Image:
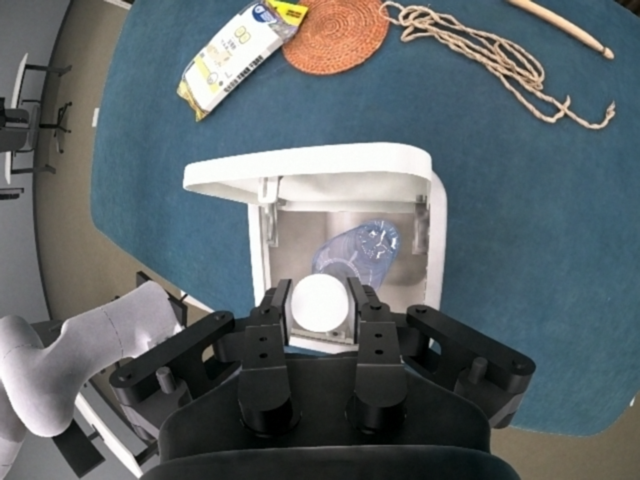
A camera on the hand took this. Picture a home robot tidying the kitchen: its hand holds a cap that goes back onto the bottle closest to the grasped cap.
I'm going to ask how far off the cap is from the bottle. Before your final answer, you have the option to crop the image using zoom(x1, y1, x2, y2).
zoom(250, 240, 370, 360)
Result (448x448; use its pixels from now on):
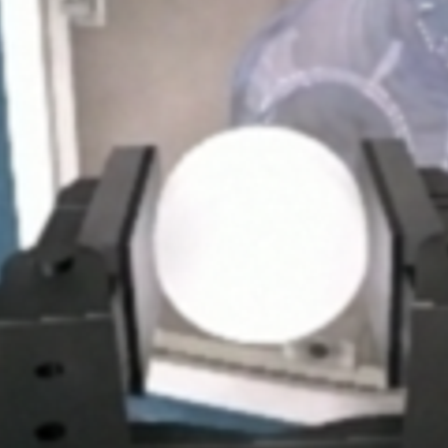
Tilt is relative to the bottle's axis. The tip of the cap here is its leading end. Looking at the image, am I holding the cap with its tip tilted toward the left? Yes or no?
Yes
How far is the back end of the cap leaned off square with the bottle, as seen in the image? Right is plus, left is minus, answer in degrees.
22°
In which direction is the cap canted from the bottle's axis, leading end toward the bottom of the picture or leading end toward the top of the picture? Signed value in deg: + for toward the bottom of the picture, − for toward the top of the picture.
-1
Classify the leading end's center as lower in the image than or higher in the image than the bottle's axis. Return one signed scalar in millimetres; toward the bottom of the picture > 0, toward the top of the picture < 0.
+0.5
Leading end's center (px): [260, 223]
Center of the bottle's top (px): [329, 148]
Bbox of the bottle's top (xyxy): [251, 66, 411, 227]
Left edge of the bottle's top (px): [250, 139]
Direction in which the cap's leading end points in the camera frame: [-0.01, -0.21, 0.98]
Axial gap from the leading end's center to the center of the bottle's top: 35.3 mm
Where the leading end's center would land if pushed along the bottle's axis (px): [332, 151]
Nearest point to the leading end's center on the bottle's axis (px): [257, 219]
